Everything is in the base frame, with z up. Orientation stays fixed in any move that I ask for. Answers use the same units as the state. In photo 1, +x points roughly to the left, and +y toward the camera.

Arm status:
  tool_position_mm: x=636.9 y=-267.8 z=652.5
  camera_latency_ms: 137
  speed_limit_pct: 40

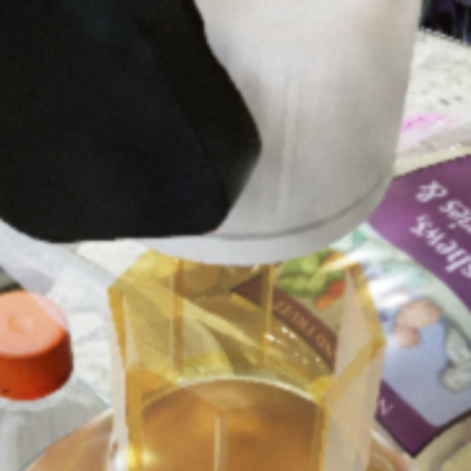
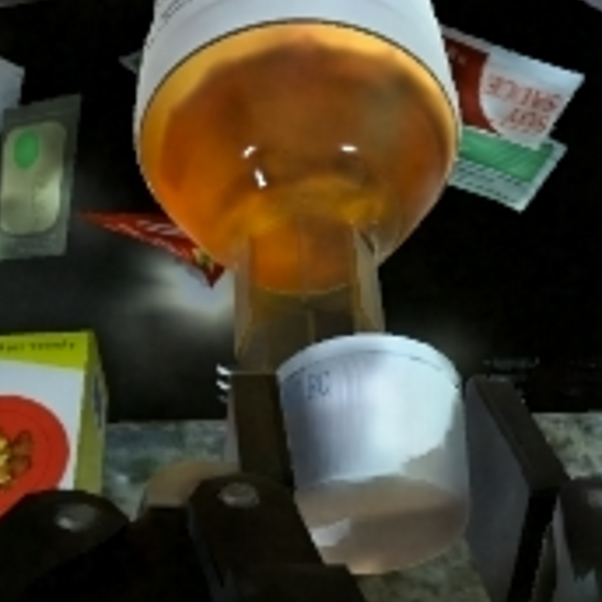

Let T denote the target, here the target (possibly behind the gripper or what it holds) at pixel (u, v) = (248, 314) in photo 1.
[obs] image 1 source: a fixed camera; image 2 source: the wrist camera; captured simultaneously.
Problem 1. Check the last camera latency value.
137 ms
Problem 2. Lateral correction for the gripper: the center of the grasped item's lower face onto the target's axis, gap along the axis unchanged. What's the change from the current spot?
x=-3.4 y=8.3 z=0.0
